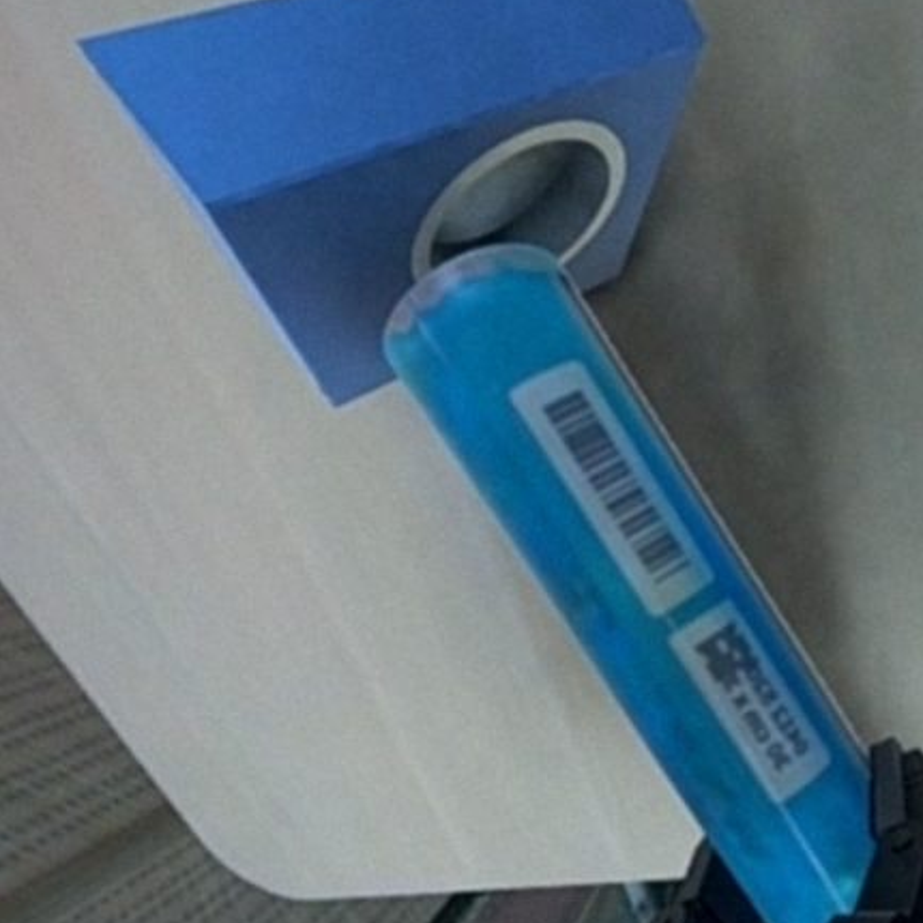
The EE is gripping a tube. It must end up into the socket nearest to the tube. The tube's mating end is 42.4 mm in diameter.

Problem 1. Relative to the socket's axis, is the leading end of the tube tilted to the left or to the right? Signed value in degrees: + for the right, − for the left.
+1

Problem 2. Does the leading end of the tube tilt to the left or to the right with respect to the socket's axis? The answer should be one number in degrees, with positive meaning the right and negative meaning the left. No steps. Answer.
+1

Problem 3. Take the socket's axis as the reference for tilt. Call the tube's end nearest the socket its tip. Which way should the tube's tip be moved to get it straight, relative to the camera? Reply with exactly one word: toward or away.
toward

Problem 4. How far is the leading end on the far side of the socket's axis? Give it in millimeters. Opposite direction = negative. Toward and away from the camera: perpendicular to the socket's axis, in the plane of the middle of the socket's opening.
-4.9

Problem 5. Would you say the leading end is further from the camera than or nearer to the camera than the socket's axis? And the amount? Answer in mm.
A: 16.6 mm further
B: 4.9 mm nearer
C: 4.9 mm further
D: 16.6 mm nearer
B

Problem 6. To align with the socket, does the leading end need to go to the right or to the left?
Right
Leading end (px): [477, 314]
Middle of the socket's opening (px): [524, 225]
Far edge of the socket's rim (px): [544, 268]
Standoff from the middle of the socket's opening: 10.8 mm
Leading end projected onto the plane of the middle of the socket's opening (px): [443, 264]
